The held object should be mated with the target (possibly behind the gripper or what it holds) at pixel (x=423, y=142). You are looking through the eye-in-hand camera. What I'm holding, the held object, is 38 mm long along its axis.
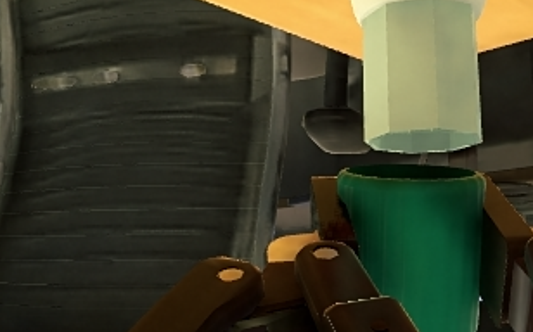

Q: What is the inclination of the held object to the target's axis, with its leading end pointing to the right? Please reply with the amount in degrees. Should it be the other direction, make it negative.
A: 3.4

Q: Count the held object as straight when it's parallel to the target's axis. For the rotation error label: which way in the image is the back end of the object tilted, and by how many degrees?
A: Left, 3.4°

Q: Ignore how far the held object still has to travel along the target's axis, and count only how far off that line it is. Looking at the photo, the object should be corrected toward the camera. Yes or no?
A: No

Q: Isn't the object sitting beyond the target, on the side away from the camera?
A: No

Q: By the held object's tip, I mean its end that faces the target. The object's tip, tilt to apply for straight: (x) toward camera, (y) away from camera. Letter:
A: y

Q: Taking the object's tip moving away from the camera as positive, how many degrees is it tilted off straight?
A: -16.2°
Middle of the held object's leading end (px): [410, 171]
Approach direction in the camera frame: [0.00, -0.98, 0.19]
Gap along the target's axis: 8.1 mm
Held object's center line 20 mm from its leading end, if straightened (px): [413, 255]
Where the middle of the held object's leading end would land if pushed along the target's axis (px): [408, 137]
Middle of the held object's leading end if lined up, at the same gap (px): [424, 174]
